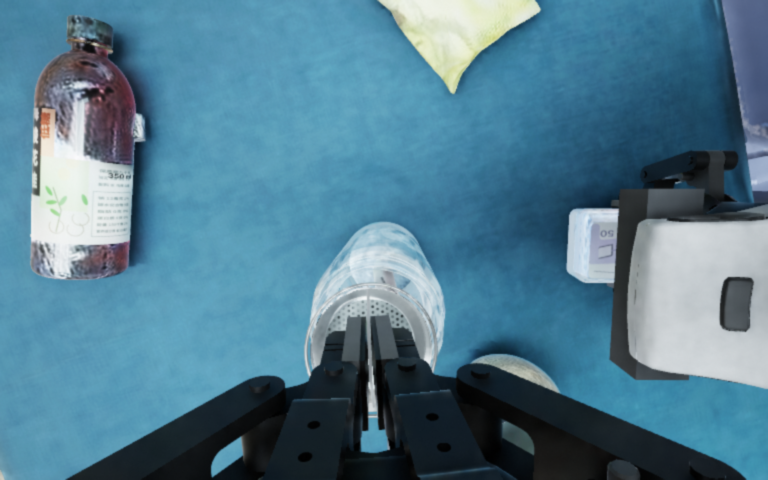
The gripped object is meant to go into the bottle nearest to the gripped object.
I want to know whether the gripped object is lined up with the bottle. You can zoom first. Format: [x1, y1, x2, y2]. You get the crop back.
[260, 190, 530, 460]
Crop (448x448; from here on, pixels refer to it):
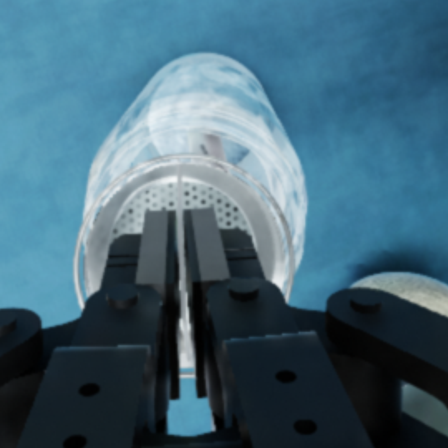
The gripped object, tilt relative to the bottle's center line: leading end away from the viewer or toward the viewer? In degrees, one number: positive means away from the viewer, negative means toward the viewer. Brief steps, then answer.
Leading end at [181, 254]
10 mm back along its center line: [184, 262]
If it were straight, that would be at [179, 269]
The difference has a component of 8.0 px toward the viewer
At about 4.12 px/mm, that's 8.0 / 4.12 = 1.9 mm
Its rear end leans asin(1.9 / 10) = 11° that way, so its leading end points away from the viewer
Answer: 11
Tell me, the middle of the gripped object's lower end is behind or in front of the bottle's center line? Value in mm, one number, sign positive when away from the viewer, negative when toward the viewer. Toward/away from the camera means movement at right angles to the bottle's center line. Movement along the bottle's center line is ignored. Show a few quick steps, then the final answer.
Leading end at [181, 254], bottle at [193, 231]
Gap along the axis ≈ 12.8 mm
Pushed straight in, it lands at [184, 237]
Its miss has a component of 6.9 px away from the viewer
Scale that way ≈ 3.66 px/mm
Offset = 6.9 / 3.66 = 1.9 mm
Answer: 1.9
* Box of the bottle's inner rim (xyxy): [92, 132, 294, 327]
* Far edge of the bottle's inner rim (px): [182, 327]
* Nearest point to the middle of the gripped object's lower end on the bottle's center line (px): [192, 248]
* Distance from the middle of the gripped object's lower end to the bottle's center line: 3.0 mm
